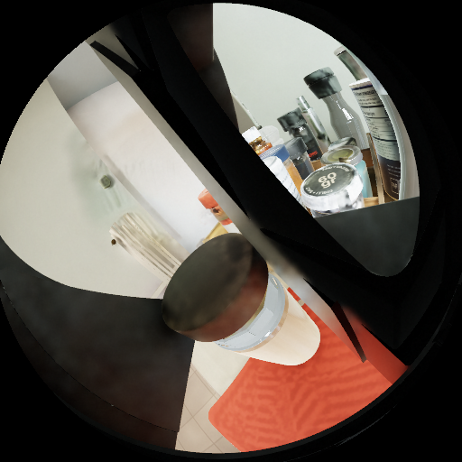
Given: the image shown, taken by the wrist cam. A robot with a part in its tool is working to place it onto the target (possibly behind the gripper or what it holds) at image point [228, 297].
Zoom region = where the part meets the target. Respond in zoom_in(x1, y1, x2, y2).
zoom_in(130, 210, 310, 390)
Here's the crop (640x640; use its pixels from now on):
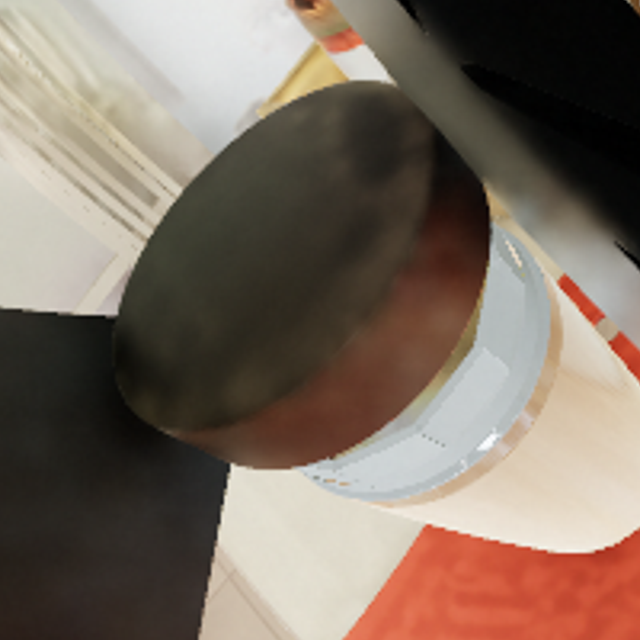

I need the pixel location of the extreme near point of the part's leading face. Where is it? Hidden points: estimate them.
[440, 378]

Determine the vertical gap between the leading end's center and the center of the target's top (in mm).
7

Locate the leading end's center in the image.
[312, 285]

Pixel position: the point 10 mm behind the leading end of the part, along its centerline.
[260, 243]

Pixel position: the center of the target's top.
[349, 312]

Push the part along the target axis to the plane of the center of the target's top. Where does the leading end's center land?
[347, 311]
